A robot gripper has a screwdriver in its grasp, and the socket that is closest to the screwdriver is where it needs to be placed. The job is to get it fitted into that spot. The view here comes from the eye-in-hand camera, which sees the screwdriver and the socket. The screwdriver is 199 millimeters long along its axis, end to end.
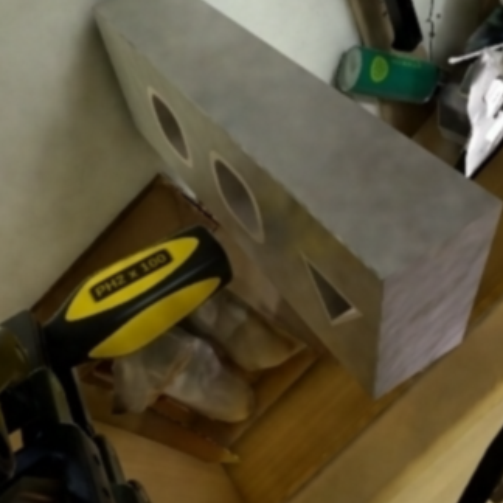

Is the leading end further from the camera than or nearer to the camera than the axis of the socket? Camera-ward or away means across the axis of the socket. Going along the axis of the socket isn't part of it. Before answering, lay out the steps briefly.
Leading end at [221, 249], socket at [236, 197]
Gap along the axis ≈ 12.4 mm
Pushed straight in, it lands at [249, 232]
Its miss has a component of 6.1 px further from the camera
Scale that way ≈ 0.74 px/mm
Offset = 6.1 / 0.74 = 8.2 mm
So: Further
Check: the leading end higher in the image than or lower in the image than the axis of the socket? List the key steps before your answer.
Leading end at [221, 249], socket at [236, 197]
Gap along the axis ≈ 12.4 mm
Pushed straight in, it lands at [249, 232]
Its miss has a component of 36.5 px toward the bottom of the picture
Scale that way ≈ 2.78 px/mm
Offset = 36.5 / 2.78 = 13.1 mm
So: Lower
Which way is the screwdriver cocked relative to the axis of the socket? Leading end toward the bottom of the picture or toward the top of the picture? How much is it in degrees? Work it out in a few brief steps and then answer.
Leading end at [221, 249]
50 mm back along its center line: [100, 321]
If it were straight, that would be at [99, 320]
The difference has a component of 1.1 px toward the bottom of the picture
At about 2.87 px/mm, that's 1.1 / 2.87 = 0.4 mm
Its rear end leans asin(0.4 / 50) = 0° that way
So: 0°
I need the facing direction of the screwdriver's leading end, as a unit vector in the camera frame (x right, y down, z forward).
[0.85, -0.50, 0.16]
